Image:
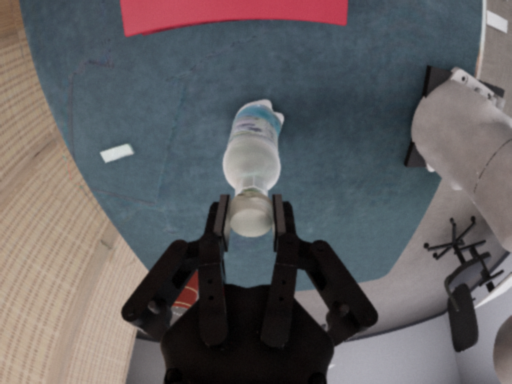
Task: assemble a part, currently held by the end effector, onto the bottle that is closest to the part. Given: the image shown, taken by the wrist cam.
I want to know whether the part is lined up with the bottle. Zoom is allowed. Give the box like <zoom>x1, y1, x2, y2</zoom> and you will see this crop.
<zoom>190, 140, 290, 240</zoom>
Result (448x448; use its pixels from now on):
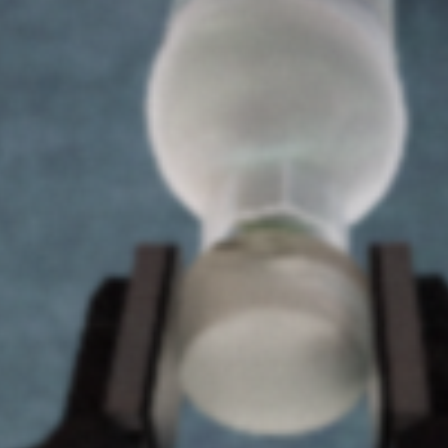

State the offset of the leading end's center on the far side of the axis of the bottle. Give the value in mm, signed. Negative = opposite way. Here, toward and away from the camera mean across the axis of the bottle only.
-1.9
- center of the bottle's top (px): [276, 261]
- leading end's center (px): [275, 300]
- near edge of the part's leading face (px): [278, 229]
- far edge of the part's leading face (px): [273, 363]
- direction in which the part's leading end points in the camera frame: [0.02, -0.66, 0.75]
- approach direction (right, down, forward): [0.01, -0.66, 0.75]
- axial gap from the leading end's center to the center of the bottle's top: 11.8 mm
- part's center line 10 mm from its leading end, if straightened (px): [274, 345]
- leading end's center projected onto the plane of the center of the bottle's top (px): [277, 253]
